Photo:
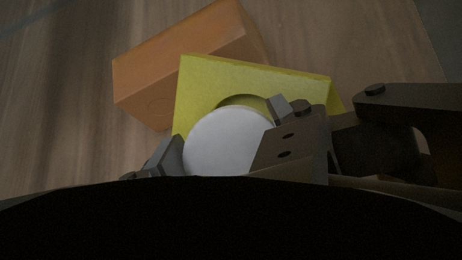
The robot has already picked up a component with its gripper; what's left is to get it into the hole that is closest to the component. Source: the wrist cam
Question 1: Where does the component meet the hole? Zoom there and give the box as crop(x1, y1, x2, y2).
crop(160, 30, 380, 250)
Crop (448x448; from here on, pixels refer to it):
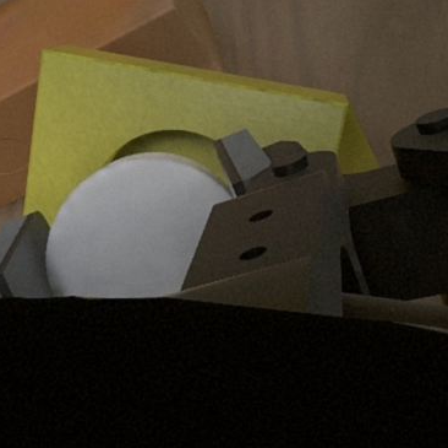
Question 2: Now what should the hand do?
Swing the component's back end 8 deg left and 8 deg toward the bottom of the picture, pivoting on its leading end. Shift the component 2.3 mm left and 4.0 mm toward the bottom of the picture. Then guide it straight in.
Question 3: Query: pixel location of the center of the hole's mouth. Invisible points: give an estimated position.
(174, 217)
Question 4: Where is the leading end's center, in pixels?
(154, 245)
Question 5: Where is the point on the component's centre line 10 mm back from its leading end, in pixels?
(152, 254)
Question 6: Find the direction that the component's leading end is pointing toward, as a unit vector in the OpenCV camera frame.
[0.07, -0.11, 0.99]
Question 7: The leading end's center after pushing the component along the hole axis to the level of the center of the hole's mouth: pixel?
(183, 202)
